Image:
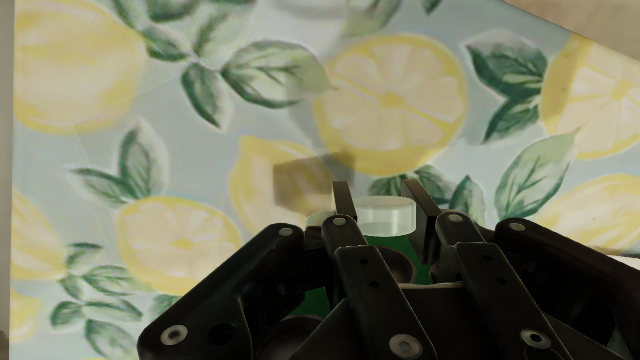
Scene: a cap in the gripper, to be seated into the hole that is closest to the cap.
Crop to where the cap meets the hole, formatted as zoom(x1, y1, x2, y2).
zoom(280, 170, 470, 360)
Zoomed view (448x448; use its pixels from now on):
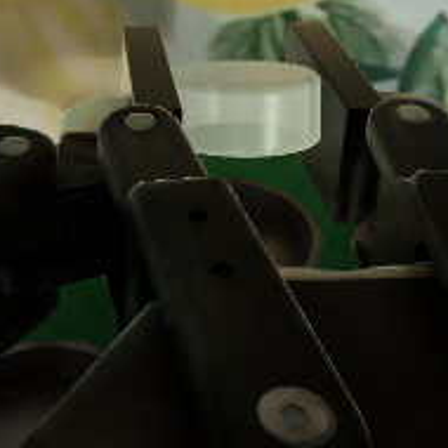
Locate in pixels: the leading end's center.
[240, 138]
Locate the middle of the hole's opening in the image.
[231, 230]
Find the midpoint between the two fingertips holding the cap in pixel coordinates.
[220, 69]
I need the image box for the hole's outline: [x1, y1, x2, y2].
[151, 181, 313, 287]
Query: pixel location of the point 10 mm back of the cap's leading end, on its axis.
[239, 82]
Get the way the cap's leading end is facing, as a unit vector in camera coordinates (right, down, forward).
[0.03, 0.99, 0.11]
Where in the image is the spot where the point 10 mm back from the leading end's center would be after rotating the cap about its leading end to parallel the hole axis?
[243, 89]
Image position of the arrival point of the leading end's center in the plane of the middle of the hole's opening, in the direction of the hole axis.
[233, 240]
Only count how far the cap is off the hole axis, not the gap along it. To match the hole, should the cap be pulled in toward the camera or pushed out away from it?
Pushed out
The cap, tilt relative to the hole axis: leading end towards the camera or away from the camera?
Towards
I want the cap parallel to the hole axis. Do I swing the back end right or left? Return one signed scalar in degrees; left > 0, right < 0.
-4
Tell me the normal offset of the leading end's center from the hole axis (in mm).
3.1 mm
